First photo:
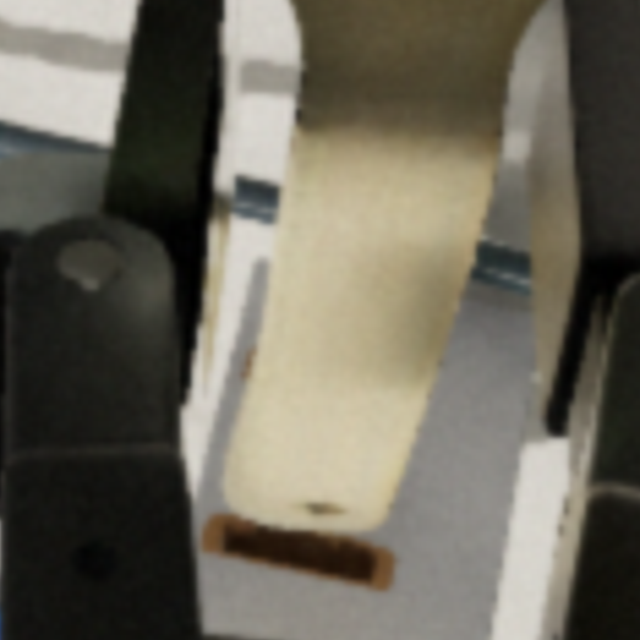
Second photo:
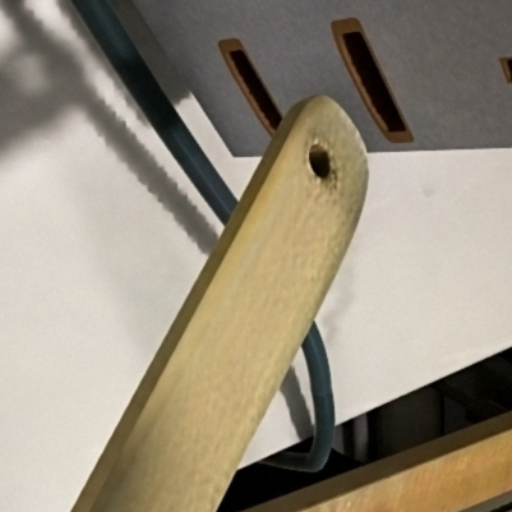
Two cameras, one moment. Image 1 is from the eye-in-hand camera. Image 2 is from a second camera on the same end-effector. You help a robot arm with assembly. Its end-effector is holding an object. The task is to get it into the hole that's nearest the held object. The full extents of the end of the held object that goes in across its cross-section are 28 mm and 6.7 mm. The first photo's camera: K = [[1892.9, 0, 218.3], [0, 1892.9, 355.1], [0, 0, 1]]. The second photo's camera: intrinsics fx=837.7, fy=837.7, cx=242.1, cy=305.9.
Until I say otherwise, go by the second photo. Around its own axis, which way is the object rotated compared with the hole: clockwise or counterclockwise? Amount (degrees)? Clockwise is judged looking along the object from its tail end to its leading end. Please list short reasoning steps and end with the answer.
Across its leading end, its midline runs from (326, 98) to (358, 147)
Matched to the hole, that would run from (329, 97) to (355, 148)
So it's rolled about 7° counterclockwise
=> 7 deg counterclockwise
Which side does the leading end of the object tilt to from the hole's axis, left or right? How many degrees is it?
6 deg left
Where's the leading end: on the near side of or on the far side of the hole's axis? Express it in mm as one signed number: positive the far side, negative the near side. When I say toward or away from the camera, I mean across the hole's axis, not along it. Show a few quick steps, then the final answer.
The second photo: leading end at (342, 123), hole at (371, 84)
The first photo: leading end at (304, 515), hole at (298, 548)
Let g be the gap along the axis, d the offset away from the second photo's camera, and s the offset to the right in the second photo
s ≈ -0.4 mm
In the second photo it looks 10.5 mm out along the axis: 0.75 g + 0.67 d = 10.5
In the first photo it looks 0.1 mm across the axis (right is positive): -0.58 d - 0.82 s = 0.1
Solving: g = 13.6 mm, d = 0.4 mm
=> 0.4
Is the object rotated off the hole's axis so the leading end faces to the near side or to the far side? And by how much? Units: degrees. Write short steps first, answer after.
Leading end at (342, 123)
50 mm back along its center line: (263, 284)
If it were straight, that would be at (230, 287)
The difference has a component of 17.1 px to the near side
At about 2.23 px/mm, that's 17.1 / 2.23 = 7.7 mm
Its tail end leans asin(7.7 / 50) = 9° that way, so its leading end points to the far side
=> 9 deg to the far side
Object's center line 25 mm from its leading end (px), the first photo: (310, 479)
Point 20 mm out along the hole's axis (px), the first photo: (305, 503)
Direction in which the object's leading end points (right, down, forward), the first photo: [0.00, 0.31, 0.95]
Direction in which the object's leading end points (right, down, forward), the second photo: [0.37, -0.75, 0.55]
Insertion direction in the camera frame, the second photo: [0.50, -0.75, 0.42]
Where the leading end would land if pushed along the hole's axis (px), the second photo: (369, 84)
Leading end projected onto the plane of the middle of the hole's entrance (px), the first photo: (299, 545)
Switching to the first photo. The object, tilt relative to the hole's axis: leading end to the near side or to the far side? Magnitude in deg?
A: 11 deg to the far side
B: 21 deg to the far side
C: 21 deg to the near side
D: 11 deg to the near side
A
